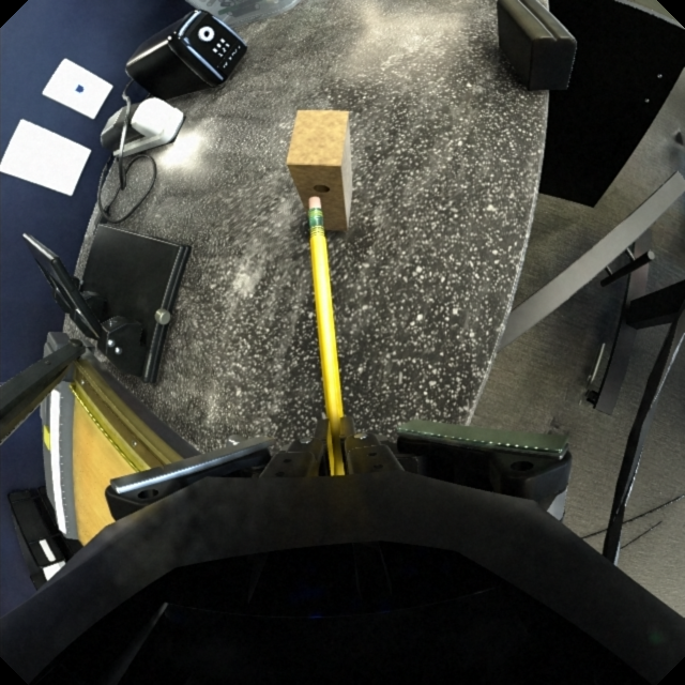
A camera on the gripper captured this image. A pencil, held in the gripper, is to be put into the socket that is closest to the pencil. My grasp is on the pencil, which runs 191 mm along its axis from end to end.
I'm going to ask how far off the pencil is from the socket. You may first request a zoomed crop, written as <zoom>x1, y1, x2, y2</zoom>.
<zoom>280, 160, 390, 270</zoom>
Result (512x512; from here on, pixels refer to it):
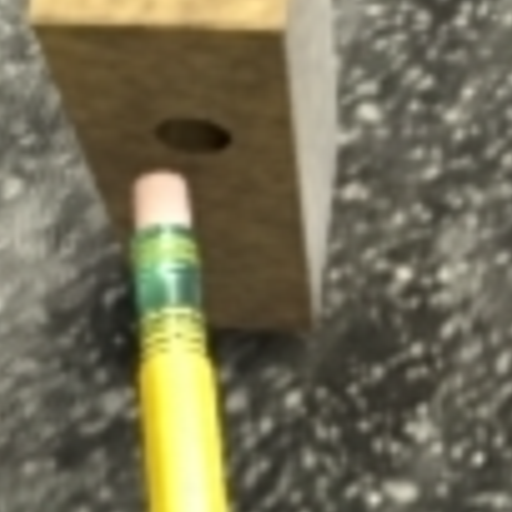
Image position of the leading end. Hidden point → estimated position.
[159, 183]
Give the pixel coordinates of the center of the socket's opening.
[192, 135]
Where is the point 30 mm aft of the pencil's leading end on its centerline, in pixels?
[179, 414]
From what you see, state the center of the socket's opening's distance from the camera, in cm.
18.0 cm
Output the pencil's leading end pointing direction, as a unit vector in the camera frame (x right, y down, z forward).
[-0.10, -0.99, 0.07]
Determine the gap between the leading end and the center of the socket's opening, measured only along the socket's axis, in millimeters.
5.7 mm
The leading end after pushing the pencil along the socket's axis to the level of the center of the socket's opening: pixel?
[165, 141]
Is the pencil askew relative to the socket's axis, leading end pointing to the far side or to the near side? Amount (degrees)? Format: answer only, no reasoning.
Far side, 5 degrees
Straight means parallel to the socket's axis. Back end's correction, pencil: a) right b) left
b
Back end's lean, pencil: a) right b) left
a
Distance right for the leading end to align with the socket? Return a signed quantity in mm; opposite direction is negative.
3.0
